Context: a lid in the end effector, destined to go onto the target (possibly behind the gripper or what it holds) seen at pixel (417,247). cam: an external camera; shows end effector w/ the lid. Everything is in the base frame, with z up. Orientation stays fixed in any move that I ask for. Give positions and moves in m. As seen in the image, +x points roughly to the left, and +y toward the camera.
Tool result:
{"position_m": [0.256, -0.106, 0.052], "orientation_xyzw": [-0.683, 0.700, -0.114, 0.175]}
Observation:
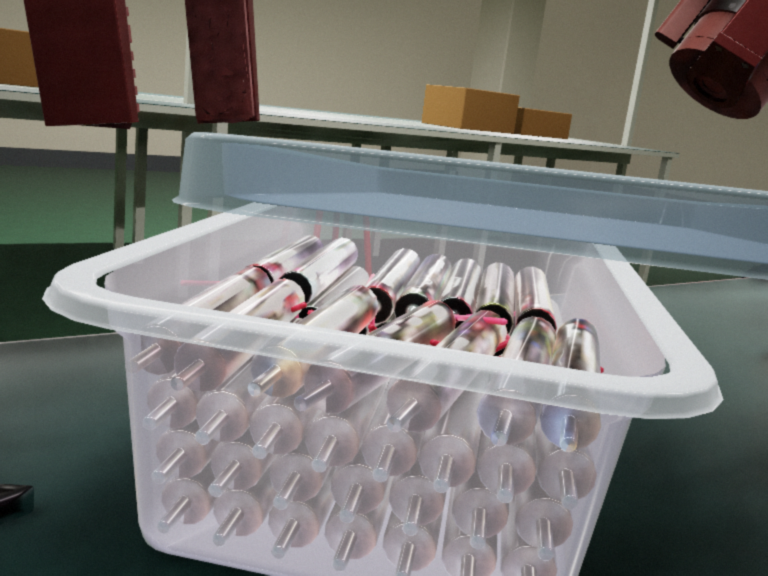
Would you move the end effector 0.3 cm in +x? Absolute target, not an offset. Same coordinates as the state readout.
[0.259, -0.106, 0.052]

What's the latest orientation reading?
[-0.683, 0.700, -0.114, 0.175]
